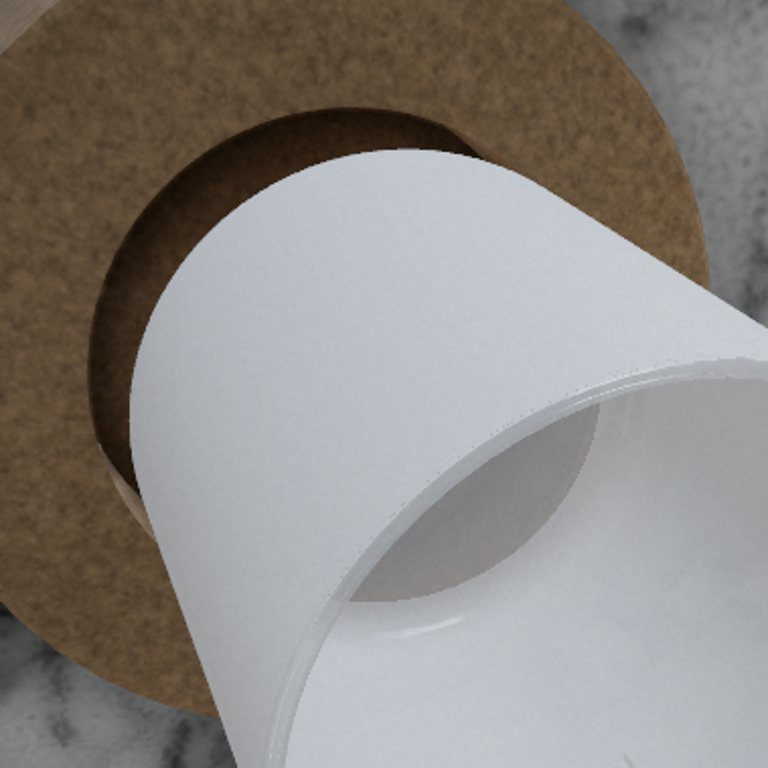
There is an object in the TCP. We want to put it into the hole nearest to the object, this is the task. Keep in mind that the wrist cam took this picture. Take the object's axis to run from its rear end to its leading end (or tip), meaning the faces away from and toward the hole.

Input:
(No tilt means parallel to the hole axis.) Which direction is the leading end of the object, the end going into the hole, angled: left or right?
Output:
right

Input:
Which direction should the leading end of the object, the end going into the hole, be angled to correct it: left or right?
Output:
left

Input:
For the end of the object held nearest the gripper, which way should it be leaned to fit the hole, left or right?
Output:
right

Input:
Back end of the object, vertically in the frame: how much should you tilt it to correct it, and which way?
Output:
2°, up

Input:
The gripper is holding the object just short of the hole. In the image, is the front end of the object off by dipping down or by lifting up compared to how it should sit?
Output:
up

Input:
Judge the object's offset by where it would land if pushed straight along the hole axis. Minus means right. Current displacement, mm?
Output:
2 mm

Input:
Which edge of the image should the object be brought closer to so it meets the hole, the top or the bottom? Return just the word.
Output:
bottom

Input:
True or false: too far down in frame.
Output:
False

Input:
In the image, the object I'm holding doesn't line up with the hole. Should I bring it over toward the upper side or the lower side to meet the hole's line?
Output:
lower
